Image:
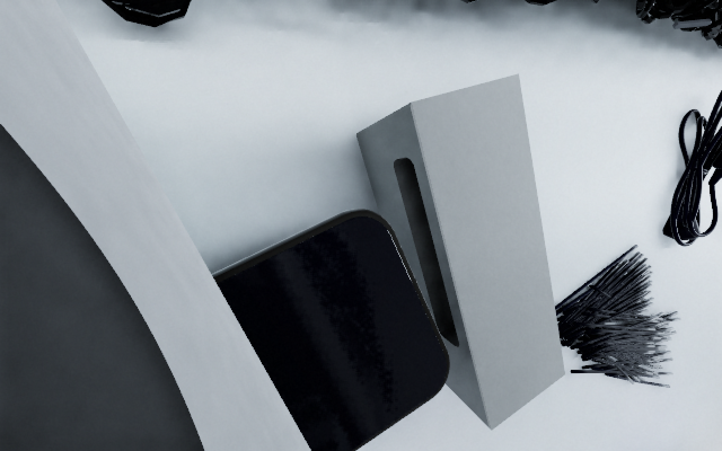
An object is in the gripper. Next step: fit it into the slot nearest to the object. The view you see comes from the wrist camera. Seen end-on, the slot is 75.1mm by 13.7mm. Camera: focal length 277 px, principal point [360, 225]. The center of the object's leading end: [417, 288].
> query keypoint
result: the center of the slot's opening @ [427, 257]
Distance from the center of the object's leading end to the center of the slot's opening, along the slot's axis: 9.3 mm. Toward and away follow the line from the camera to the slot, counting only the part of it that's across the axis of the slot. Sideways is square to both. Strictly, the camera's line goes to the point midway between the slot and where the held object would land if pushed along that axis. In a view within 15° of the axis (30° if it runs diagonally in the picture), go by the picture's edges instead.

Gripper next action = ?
Tilt the object's rear end 3 degrees up in the image and 6 degrees toward the camera, pivoting on its leading end. Turn it 7 degrees clockwise, as seen from its rear end. Shift the object 8 mm up in the image. Then push it straight in.
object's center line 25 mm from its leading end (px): [355, 325]
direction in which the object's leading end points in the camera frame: [0.88, -0.44, 0.20]
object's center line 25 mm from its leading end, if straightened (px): [354, 321]
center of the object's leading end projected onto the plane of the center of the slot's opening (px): [438, 278]
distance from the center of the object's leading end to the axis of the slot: 8 mm
